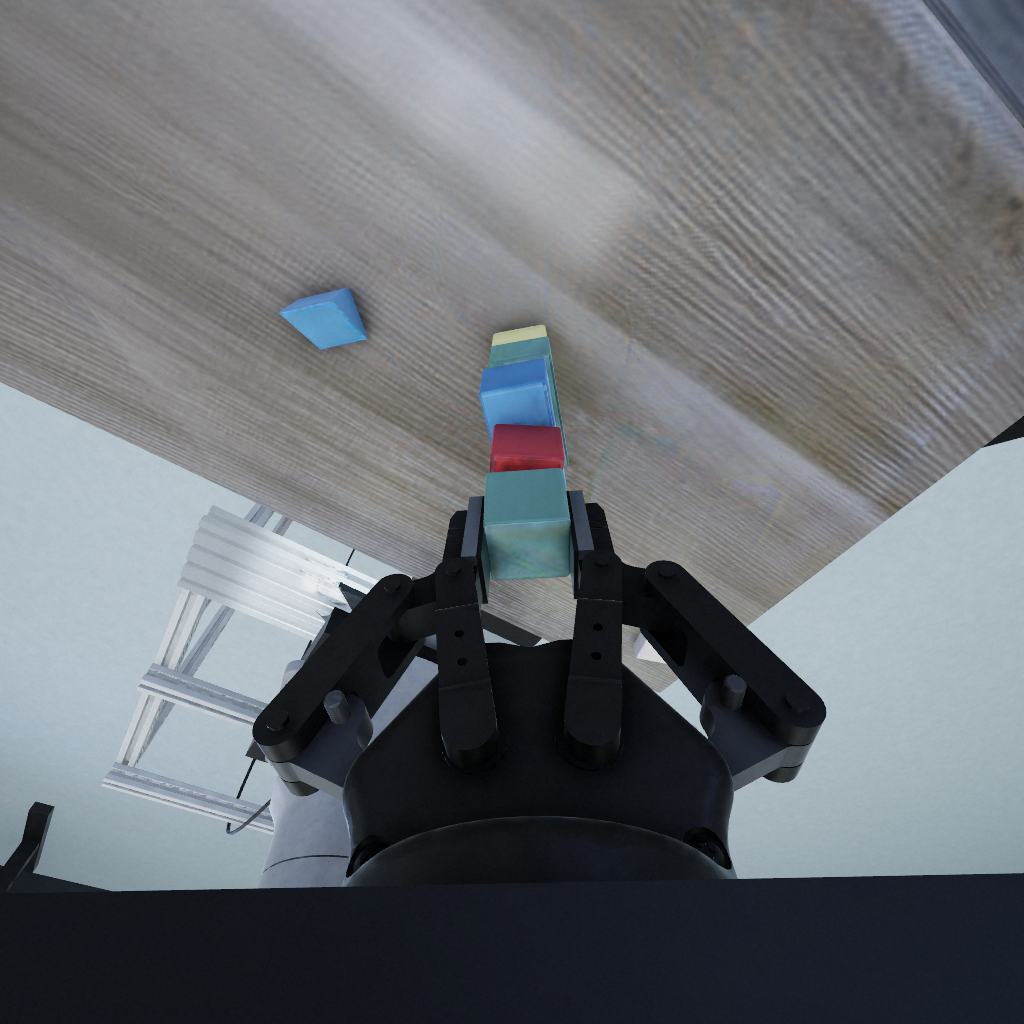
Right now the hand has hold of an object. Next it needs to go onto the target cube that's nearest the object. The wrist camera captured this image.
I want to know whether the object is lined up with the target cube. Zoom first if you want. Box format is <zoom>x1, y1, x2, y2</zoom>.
<zoom>450, 440, 600, 590</zoom>
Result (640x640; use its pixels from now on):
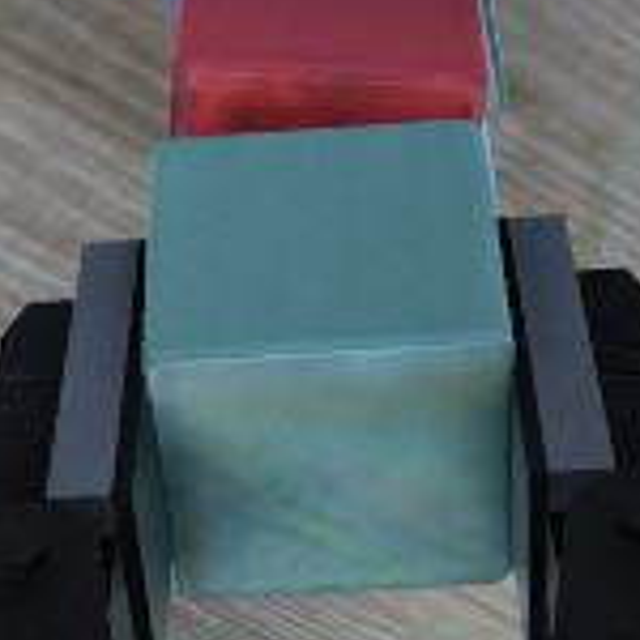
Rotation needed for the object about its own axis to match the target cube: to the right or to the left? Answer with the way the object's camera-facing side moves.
Right
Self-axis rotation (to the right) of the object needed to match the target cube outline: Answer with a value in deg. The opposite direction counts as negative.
7.2
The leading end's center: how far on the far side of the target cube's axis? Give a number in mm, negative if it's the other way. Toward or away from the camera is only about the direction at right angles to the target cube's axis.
0.3
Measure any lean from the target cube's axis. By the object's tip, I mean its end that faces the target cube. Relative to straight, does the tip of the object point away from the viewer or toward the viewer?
toward
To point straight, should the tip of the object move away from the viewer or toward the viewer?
away
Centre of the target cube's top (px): [321, 205]
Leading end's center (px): [324, 252]
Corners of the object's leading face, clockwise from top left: [147, 132], [482, 111], [485, 361], [182, 378]
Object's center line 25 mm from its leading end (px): [331, 449]
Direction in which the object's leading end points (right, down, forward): [0.00, -0.68, 0.73]
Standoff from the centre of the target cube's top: 7.8 mm
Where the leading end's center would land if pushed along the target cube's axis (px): [324, 208]
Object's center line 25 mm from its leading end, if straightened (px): [325, 415]
